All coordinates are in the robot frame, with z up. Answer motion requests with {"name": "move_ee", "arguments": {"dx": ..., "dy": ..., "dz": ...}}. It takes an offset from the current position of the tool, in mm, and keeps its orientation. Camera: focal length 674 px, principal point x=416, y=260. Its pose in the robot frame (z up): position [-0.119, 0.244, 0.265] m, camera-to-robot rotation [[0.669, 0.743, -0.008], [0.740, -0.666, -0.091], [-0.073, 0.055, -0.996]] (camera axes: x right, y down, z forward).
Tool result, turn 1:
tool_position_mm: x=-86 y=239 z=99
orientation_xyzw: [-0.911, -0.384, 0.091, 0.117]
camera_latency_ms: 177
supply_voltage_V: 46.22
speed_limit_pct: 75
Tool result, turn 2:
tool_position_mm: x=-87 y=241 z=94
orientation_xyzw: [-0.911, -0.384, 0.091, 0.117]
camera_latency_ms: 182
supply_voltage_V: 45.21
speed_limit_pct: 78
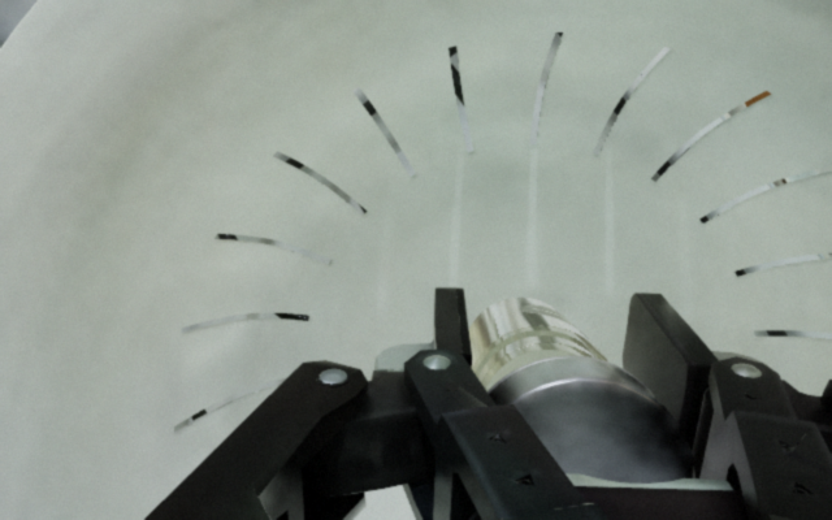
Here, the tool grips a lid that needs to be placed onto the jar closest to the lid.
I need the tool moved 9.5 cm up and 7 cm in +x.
{"name": "move_ee", "arguments": {"dx": 70, "dy": 0, "dz": 95}}
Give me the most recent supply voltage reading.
45.21 V
